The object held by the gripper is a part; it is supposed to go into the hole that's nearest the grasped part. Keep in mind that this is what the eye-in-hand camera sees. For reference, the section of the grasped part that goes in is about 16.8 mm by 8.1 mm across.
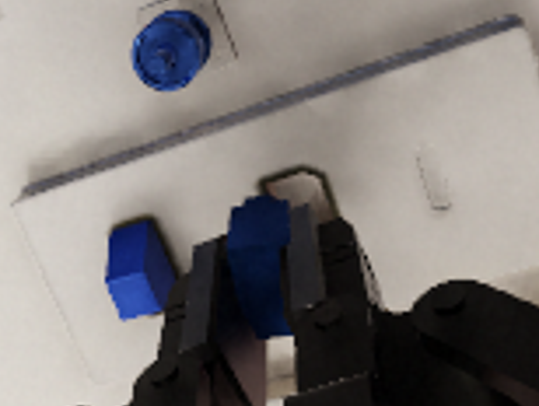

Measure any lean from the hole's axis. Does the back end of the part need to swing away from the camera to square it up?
No
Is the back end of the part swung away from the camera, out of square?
Yes
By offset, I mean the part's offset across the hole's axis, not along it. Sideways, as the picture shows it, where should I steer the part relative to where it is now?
Further right
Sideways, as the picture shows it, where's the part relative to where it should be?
Too far left
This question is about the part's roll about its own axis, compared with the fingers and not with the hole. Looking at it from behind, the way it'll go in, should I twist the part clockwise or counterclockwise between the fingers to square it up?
counterclockwise
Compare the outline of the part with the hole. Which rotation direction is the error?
Clockwise
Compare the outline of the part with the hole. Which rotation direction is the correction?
Counterclockwise
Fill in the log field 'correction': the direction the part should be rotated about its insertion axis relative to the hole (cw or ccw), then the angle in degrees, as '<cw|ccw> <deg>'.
ccw 10
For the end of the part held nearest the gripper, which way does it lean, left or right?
right
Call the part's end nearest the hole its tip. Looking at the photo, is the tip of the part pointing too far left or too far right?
It's pointing too far left.
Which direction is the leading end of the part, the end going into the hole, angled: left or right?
left
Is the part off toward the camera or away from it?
away
